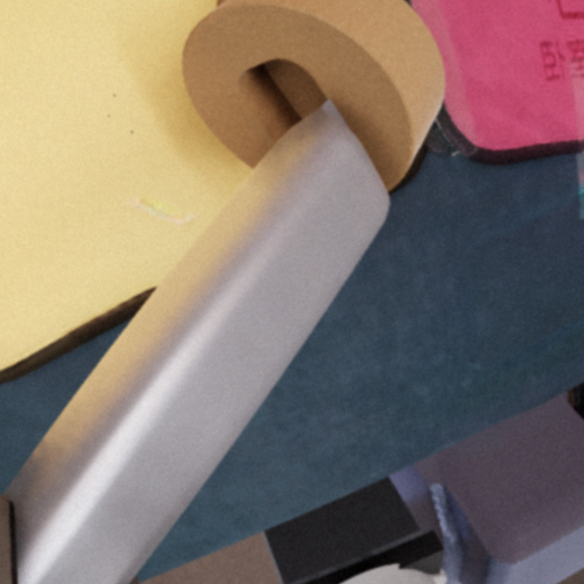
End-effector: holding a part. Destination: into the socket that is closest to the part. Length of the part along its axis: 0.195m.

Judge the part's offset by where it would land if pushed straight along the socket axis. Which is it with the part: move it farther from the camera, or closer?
Move it farther from the camera, 8.4 mm.
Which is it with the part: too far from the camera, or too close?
Too close to the camera, 8.4 mm.
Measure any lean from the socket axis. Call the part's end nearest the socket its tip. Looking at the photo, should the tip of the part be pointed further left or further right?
It should be pointed further left.
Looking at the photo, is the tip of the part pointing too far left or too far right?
It's pointing too far right.
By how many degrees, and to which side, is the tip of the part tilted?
2° to the right
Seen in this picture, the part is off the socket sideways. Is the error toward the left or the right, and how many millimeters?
Toward the right, 22.7 mm
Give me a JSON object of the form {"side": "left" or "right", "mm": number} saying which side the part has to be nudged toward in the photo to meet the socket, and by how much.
{"side": "left", "mm": 22.7}
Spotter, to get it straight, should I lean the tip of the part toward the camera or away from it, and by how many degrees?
Away from the camera, 3°
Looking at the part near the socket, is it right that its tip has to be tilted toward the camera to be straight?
No
